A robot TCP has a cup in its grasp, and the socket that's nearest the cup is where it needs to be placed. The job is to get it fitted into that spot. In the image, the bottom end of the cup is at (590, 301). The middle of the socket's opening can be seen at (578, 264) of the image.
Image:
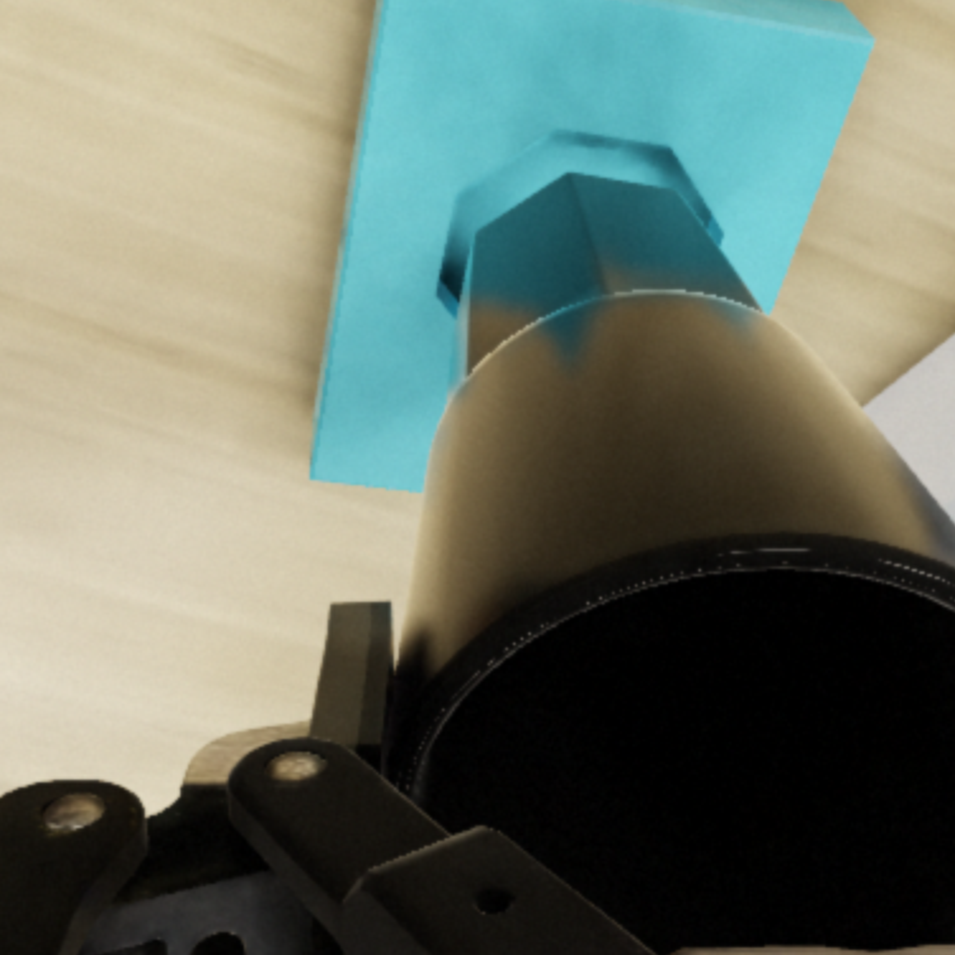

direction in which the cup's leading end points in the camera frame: [-0.02, -0.55, 0.83]
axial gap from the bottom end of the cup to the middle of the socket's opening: 26.8 mm
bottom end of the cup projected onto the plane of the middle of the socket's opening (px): (572, 237)
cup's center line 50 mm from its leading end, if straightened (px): (632, 455)
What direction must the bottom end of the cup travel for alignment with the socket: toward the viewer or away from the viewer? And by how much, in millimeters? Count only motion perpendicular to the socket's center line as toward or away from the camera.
away, 6.6 mm
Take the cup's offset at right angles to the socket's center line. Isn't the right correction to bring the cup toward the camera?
No
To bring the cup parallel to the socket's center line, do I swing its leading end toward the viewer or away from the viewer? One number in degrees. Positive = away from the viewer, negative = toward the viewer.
-4
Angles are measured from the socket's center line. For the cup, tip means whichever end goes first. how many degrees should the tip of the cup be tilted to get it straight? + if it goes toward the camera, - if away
+4°
